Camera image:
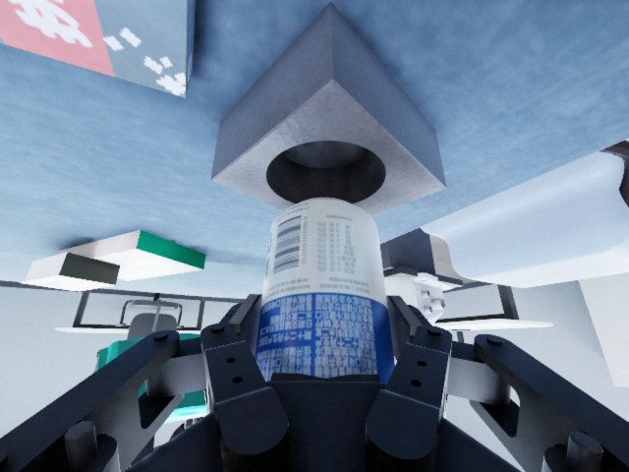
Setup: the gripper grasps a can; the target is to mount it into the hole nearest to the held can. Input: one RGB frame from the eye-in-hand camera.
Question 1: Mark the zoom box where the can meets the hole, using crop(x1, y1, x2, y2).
crop(220, 90, 540, 410)
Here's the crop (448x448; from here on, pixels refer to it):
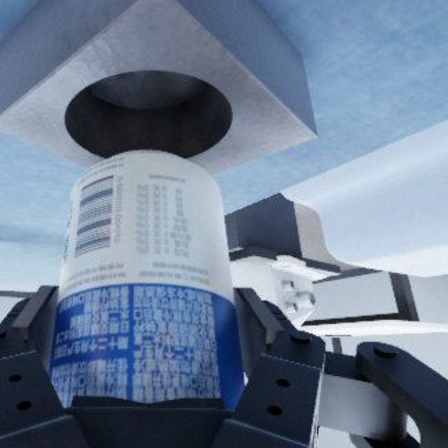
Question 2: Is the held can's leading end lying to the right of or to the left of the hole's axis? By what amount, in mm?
Left, 1.3 mm
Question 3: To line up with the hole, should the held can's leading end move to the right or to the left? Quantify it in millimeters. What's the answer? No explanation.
Right, 1.3 mm
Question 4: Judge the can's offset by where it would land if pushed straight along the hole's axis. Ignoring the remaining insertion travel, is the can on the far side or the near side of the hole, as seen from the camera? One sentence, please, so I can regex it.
It is on the far side.
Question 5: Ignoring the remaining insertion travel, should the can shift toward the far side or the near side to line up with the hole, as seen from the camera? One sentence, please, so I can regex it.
It should shift toward the near side.
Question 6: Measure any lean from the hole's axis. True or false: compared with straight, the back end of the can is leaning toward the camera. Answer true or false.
true
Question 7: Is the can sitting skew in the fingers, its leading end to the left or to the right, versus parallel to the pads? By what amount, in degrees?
0°
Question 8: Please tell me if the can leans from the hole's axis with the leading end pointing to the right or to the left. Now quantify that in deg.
0°
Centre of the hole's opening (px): [147, 126]
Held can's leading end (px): [145, 184]
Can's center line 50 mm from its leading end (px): [145, 294]
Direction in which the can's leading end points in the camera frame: [0.02, -0.84, 0.53]
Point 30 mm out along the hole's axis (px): [148, 194]
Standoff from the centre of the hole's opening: 16.0 mm
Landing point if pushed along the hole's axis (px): [145, 152]
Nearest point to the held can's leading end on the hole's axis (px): [148, 161]
